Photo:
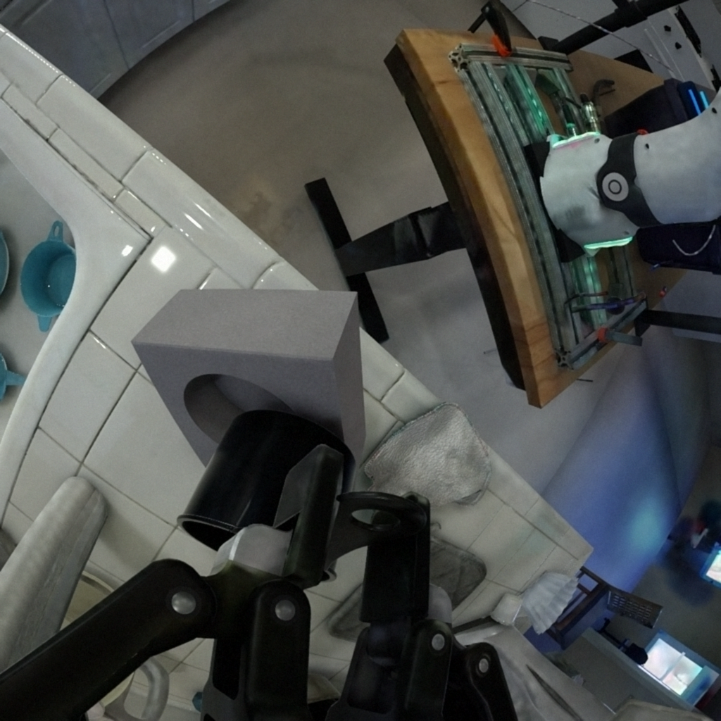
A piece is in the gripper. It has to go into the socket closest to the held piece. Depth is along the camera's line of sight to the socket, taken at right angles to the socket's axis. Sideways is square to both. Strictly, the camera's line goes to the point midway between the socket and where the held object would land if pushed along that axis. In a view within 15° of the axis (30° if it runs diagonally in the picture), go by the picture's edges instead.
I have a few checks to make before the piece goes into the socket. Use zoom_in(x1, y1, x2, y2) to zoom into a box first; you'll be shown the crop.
zoom_in(100, 270, 460, 630)
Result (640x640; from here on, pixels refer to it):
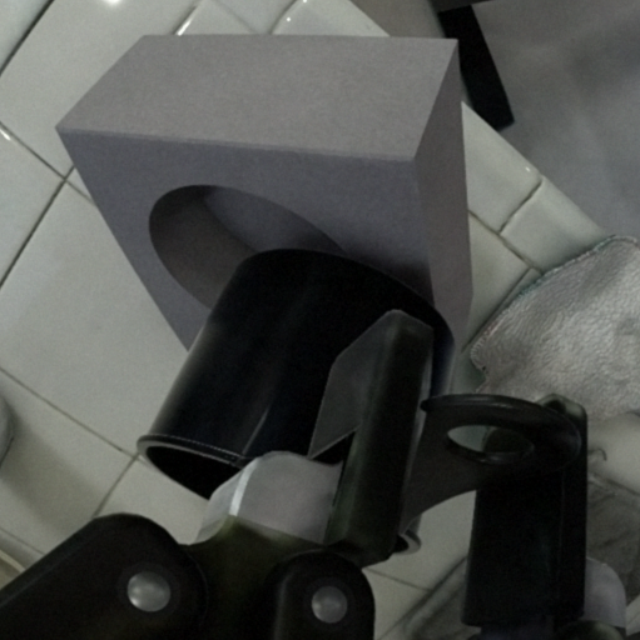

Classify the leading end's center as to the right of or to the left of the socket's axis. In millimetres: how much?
right, 29.6 mm

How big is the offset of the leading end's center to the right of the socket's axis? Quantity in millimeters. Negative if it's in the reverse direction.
29.6

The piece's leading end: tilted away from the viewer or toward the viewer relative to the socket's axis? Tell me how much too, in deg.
toward, 2°

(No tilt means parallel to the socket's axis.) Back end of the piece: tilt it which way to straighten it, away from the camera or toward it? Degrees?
Toward the camera, 2°

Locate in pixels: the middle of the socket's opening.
(254, 274)

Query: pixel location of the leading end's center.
(342, 318)

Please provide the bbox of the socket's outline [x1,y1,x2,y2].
[148, 185, 371, 343]

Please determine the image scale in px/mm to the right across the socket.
3.3

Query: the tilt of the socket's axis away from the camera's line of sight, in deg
59°

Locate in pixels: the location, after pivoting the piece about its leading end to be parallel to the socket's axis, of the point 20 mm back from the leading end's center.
(322, 375)

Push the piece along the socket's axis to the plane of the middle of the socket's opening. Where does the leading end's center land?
(345, 309)

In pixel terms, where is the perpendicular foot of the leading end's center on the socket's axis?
(250, 283)
